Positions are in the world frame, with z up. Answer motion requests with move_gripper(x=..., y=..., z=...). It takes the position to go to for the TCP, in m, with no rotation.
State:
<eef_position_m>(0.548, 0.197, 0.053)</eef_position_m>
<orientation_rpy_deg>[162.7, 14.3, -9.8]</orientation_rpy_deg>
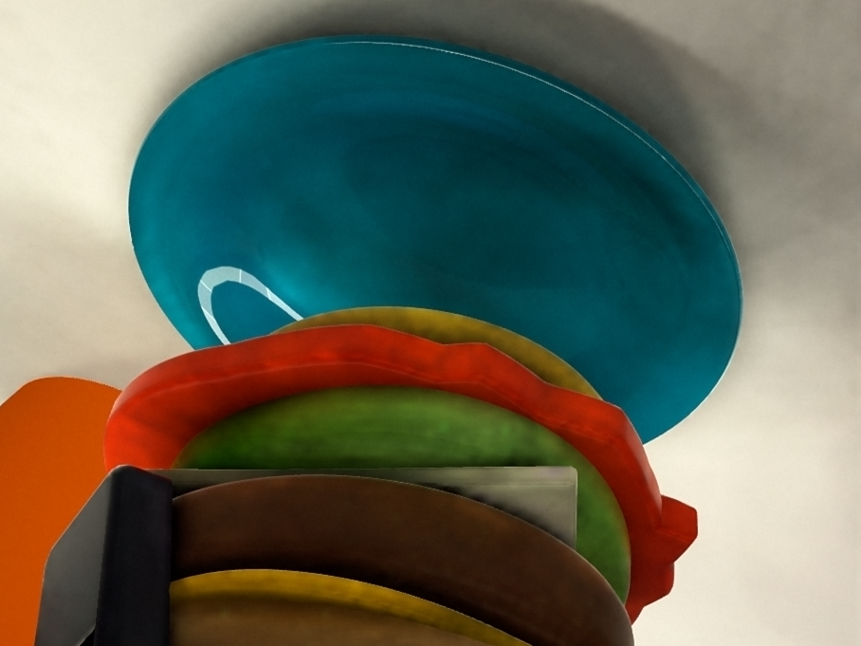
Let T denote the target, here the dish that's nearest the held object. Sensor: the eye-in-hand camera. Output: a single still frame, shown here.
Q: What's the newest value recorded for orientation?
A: [162.7, 14.3, -9.8]
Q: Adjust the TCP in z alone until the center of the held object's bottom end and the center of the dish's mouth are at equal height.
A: move_gripper(x=0.548, y=0.197, z=0.032)
